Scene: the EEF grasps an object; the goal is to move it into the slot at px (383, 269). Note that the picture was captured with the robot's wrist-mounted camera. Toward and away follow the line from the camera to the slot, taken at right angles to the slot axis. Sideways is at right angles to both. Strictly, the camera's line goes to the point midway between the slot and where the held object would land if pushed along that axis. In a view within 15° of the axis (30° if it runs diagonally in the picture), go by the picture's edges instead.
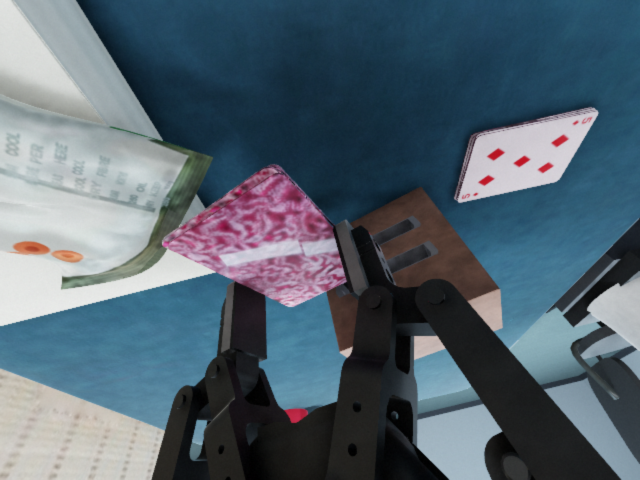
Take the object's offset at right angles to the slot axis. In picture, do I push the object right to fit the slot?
Yes
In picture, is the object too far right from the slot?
No
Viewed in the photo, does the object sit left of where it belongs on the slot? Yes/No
Yes
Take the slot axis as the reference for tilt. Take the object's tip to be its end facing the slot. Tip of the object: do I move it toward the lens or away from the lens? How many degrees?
Toward the lens, 5°
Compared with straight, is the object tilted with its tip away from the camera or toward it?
It's tilted with its tip away from the camera.
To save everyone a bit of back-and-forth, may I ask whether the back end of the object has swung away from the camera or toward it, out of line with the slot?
Toward
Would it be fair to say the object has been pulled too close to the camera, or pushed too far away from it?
pulled
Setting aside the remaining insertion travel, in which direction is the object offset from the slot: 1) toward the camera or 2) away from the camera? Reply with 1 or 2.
1
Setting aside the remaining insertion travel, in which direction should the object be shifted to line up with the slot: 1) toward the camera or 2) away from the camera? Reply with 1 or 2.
2
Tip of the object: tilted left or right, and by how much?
Right by 5°
